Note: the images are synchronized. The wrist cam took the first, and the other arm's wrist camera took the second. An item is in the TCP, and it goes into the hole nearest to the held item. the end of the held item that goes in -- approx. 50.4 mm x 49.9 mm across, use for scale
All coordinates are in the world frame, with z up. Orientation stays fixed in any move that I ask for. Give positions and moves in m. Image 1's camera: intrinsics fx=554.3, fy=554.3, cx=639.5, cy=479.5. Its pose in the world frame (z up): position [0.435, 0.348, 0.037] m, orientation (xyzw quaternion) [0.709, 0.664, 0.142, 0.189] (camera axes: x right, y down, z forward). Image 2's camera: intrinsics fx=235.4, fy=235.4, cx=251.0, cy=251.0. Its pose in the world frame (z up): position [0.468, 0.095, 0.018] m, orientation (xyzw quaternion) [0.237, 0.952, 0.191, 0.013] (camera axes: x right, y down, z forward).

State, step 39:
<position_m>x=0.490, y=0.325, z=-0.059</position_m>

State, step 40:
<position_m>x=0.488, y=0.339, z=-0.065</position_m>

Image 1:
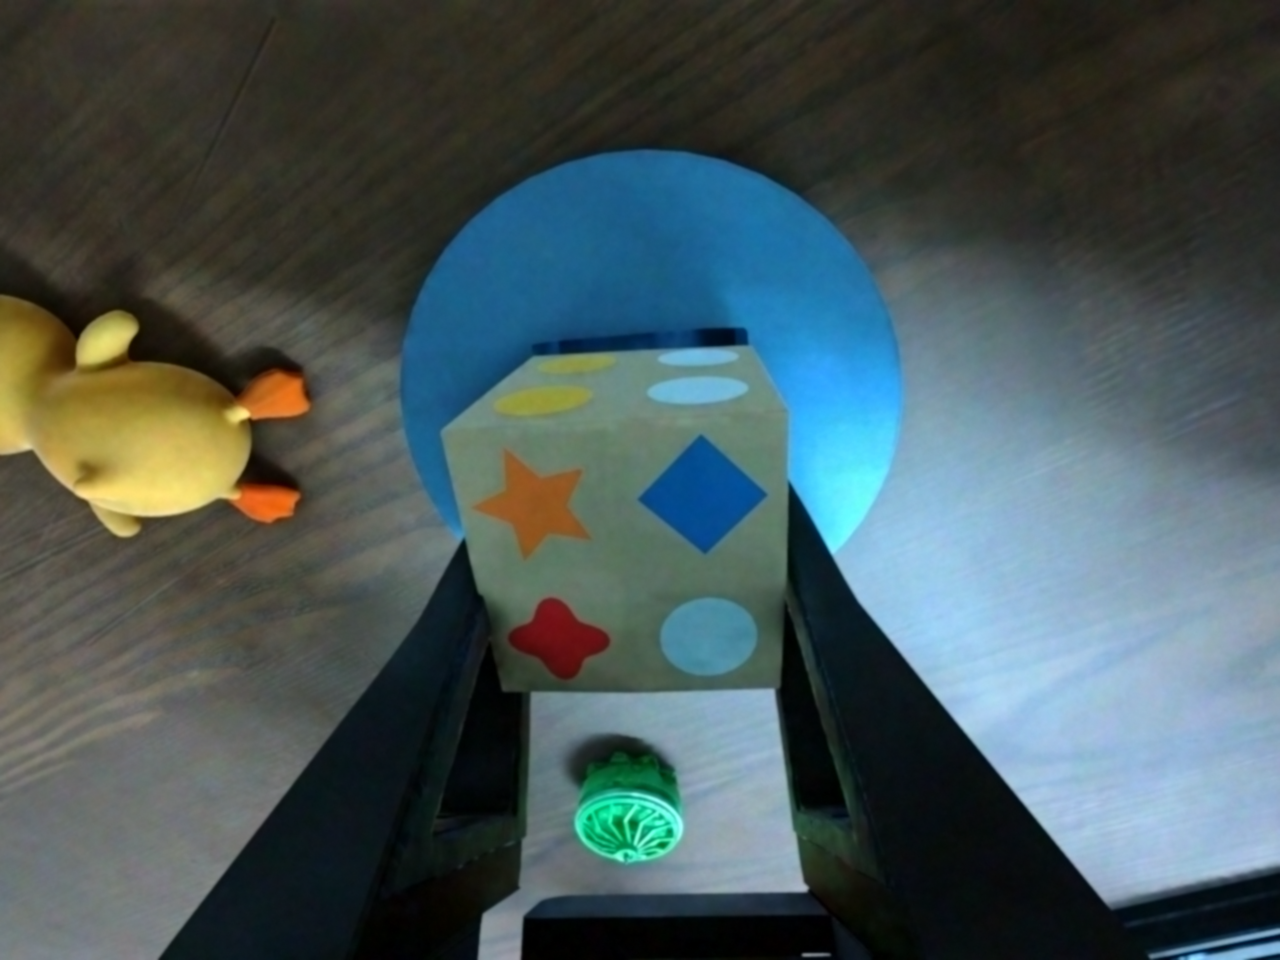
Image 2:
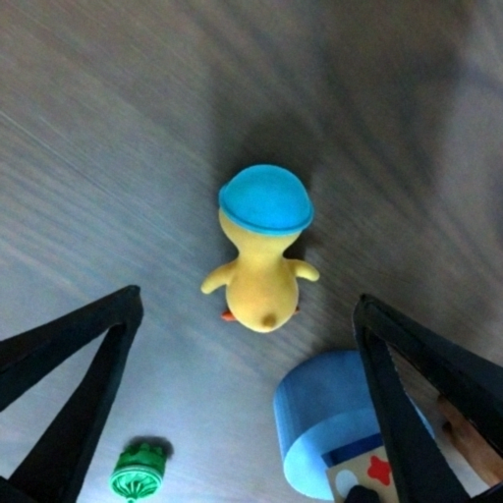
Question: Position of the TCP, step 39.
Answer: x=0.490, y=0.325, z=-0.059
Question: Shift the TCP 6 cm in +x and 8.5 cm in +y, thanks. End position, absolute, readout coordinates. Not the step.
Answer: x=0.548, y=0.424, z=-0.065
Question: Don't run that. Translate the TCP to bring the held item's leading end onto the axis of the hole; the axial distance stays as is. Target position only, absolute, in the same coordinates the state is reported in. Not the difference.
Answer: x=0.487, y=0.339, z=-0.065
